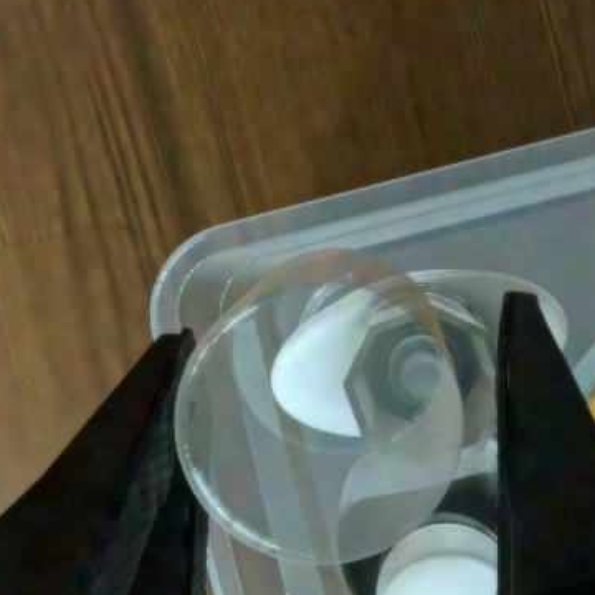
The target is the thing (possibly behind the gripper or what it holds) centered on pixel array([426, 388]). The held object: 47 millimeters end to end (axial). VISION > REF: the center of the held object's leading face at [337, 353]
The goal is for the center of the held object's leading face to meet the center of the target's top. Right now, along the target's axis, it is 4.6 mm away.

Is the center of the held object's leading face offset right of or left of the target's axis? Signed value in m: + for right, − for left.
-0.0136
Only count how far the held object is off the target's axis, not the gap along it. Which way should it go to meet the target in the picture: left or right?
Right
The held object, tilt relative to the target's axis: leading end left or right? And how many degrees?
1° left
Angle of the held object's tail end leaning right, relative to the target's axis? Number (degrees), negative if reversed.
1
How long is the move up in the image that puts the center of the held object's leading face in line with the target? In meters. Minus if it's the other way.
-0.0059
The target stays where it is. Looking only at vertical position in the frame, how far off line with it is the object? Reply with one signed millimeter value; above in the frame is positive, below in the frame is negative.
+5.9 mm
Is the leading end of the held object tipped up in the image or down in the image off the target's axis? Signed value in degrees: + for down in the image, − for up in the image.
-4
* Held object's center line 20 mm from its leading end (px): [330, 379]
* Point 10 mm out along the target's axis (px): [429, 398]
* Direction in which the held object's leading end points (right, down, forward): [0.06, -0.16, 0.99]
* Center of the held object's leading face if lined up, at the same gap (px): [428, 392]
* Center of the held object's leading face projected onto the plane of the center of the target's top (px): [339, 350]
